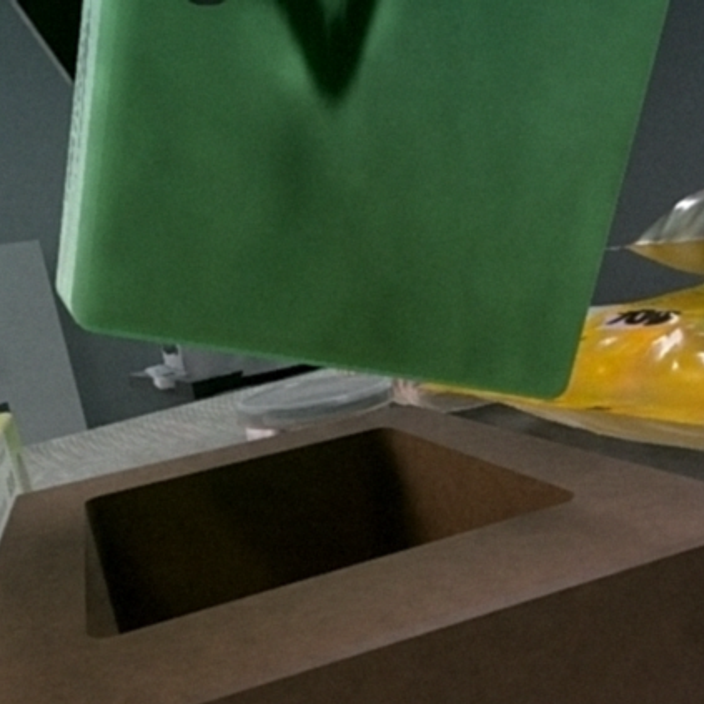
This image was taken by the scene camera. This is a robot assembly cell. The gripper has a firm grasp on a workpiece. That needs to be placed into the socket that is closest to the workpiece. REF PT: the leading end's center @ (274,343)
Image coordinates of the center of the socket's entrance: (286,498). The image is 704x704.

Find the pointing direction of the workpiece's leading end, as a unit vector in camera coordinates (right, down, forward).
[-0.18, 0.96, 0.23]
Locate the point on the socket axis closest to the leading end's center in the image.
(258,347)
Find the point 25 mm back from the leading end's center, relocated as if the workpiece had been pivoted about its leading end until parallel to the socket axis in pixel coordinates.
(246,187)
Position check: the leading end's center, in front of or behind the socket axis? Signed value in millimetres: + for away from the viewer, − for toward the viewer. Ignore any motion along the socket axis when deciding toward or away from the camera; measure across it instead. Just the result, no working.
2
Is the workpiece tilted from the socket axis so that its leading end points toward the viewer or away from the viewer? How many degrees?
Toward, 1°
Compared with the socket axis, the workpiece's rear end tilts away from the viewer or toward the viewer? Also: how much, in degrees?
Away, 1°
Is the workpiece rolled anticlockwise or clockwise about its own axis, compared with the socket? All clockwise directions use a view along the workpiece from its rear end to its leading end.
Anticlockwise
